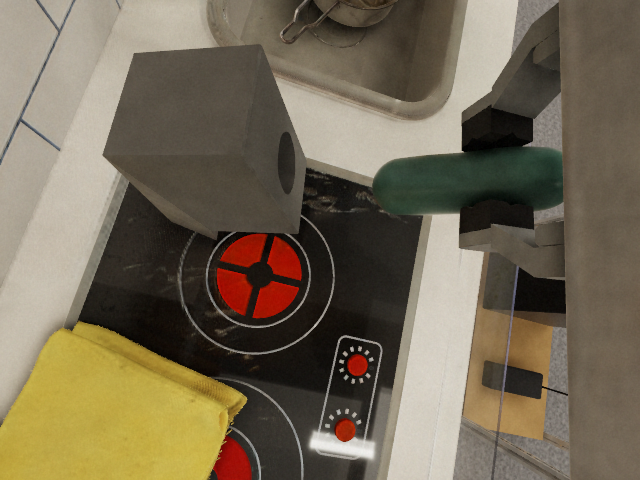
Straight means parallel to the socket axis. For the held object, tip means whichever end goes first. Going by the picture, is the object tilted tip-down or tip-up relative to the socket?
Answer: tip-down
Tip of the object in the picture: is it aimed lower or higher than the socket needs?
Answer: lower
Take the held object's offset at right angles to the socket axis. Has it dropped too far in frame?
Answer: Yes
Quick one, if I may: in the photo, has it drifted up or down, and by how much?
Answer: Down, 10.3 mm
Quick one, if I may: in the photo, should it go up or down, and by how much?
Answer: Up, 10.3 mm
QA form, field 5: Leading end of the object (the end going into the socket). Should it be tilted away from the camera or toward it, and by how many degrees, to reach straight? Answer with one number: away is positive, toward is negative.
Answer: -13.4°
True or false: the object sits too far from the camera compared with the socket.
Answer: True
